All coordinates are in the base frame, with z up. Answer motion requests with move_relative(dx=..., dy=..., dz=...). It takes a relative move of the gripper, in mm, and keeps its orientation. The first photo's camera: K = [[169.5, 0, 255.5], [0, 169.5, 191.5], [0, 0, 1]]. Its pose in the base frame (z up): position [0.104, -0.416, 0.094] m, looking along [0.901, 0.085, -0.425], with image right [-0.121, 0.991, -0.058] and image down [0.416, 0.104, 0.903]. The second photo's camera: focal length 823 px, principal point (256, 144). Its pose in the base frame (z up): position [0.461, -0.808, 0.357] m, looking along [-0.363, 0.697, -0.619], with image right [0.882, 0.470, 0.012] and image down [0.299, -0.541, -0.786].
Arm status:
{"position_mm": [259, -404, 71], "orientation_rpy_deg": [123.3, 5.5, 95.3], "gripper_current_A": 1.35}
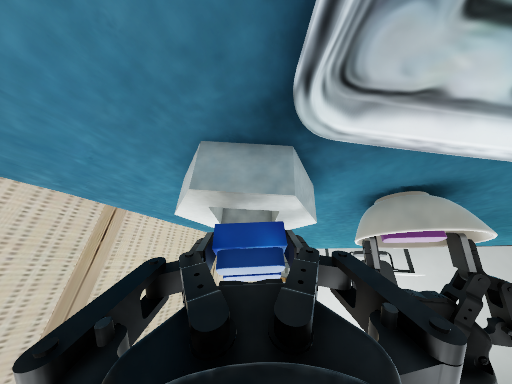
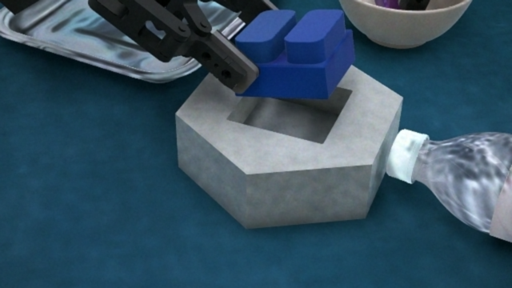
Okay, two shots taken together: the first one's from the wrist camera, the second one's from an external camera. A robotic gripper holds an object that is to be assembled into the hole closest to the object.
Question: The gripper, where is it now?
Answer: [259, -404, 71]

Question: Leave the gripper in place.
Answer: move_relative(dx=0, dy=0, dz=0)
